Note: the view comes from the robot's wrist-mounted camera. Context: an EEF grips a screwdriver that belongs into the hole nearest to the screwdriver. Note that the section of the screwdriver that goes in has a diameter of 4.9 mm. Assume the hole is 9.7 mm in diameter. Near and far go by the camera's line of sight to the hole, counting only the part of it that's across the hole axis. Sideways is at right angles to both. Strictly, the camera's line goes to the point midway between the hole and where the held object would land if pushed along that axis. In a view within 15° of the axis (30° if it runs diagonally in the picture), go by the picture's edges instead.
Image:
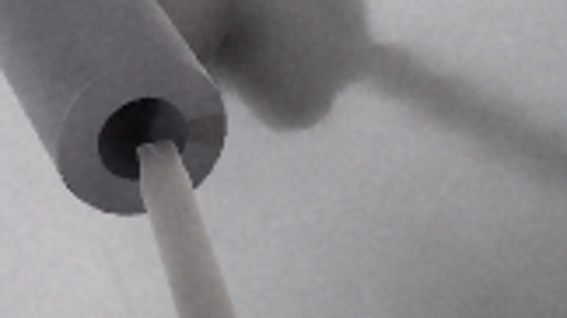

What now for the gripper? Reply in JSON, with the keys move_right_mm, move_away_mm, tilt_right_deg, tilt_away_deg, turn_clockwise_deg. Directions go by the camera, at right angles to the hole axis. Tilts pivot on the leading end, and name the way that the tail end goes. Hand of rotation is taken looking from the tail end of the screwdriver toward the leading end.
{"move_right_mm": -0.5, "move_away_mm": 2.7, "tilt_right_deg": 6, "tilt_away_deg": 14, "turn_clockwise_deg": 0}
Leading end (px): [152, 145]
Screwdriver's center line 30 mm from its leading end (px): [191, 268]
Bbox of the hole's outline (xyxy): [97, 97, 188, 180]
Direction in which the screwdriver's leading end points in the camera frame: [-0.04, -0.26, 0.97]
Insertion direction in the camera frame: [-0.25, -0.40, 0.88]
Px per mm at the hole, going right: 9.8
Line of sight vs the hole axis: 35°
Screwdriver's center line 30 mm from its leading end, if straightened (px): [258, 311]
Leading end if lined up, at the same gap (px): [160, 166]
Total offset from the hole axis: 2.8 mm
